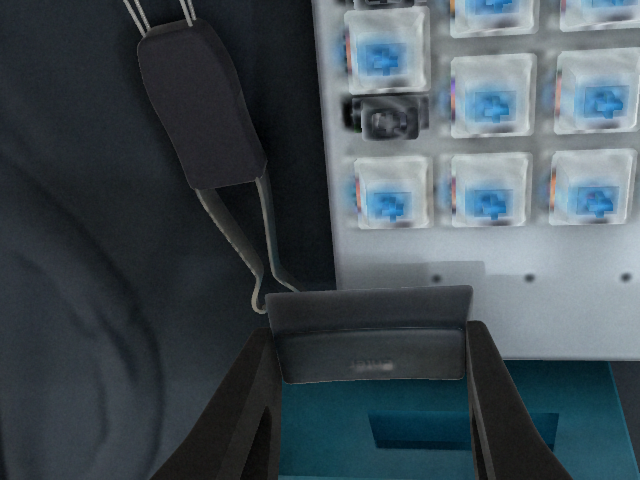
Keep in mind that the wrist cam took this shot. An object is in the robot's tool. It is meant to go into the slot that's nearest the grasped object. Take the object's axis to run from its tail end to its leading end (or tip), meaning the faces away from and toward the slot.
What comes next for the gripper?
Shift the object 18.5 mm right and 2.2 mm farther from the camera. Then guide it straight in.
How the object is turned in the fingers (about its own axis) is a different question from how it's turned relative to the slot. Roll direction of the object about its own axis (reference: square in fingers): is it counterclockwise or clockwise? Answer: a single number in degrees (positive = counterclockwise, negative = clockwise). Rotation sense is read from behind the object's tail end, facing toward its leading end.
1
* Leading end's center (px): (373, 370)
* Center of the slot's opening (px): (462, 430)
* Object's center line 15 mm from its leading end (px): (367, 316)
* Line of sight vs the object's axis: 45 deg
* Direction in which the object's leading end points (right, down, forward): [0.12, 0.81, 0.57]
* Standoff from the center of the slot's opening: 22.1 mm
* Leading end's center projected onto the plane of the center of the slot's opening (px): (379, 438)
